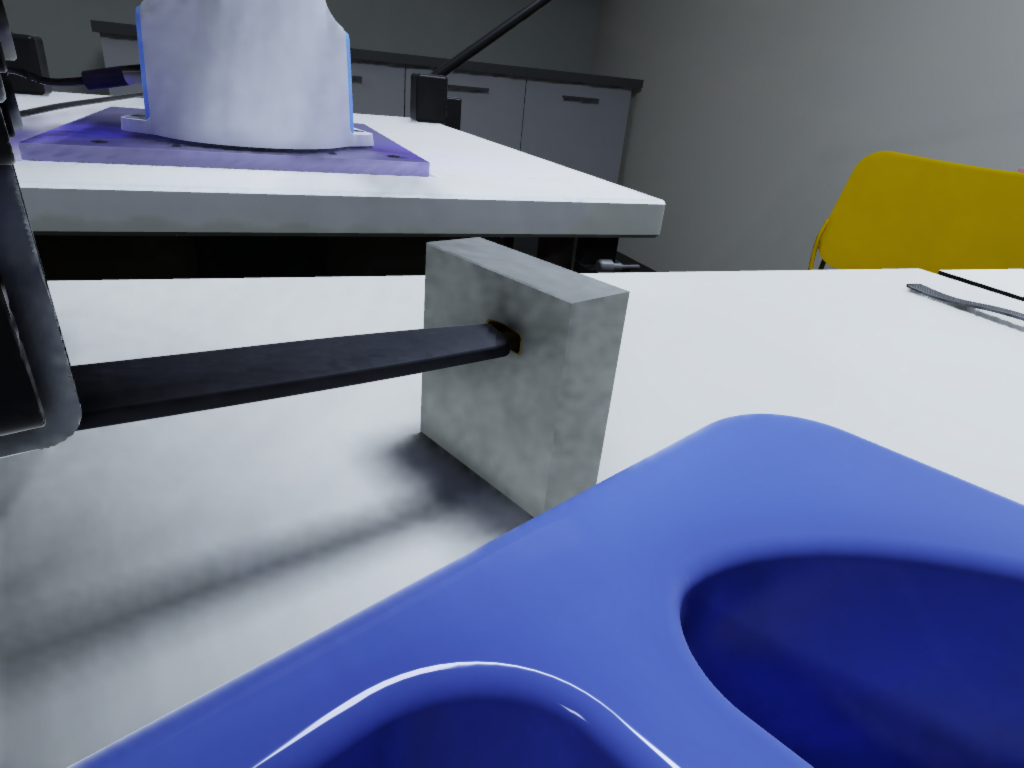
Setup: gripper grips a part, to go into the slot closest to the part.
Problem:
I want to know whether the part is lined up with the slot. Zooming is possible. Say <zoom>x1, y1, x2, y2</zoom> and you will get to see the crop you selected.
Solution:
<zoom>340, 260, 540, 460</zoom>
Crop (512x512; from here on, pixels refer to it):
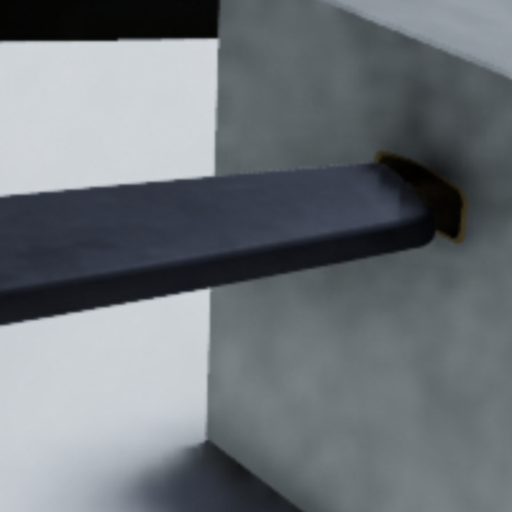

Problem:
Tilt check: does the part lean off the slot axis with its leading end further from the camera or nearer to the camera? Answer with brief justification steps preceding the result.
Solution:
If it were straight, the part would be seen about 52° from end-on
It's seen about 54° from end-on
Its tail end leans 54 - 52 = 2° further from the camera, so its leading end points nearer to the camera
So: Nearer

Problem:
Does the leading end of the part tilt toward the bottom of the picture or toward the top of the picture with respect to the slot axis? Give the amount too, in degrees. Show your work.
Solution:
Leading end at (413, 200)
30 mm back along its center line: (106, 240)
If it were straight, that would be at (120, 268)
The difference has a component of 30.2 px toward the top of the picture
At about 12.83 px/mm, that's 30.2 / 12.83 = 2.4 mm
Its tail end leans asin(2.4 / 30) = 5° that way, so its leading end points toward the bottom of the picture
So: Down, 5 degrees

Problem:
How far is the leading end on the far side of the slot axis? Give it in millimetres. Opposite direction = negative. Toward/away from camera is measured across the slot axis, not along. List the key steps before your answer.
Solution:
Leading end at (413, 200), slot at (418, 193)
Gap along the axis ≈ 0.9 mm
Pushed straight in, it lands at (421, 199)
Its miss has a component of 1.1 px nearer to the camera
Scale that way ≈ 6.97 px/mm
Offset = 1.1 / 6.97 = 0.2 mm
So: -0.2

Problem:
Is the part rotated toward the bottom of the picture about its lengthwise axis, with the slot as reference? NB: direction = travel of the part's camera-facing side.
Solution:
Yes

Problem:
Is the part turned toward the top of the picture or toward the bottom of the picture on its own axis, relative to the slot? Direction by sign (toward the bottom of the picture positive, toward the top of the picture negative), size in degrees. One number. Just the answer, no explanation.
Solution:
14
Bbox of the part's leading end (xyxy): [382, 161, 445, 243]
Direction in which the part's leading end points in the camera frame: [0.79, -0.15, 0.59]
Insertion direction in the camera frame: [0.75, -0.22, 0.62]
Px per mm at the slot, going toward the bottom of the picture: 11.2
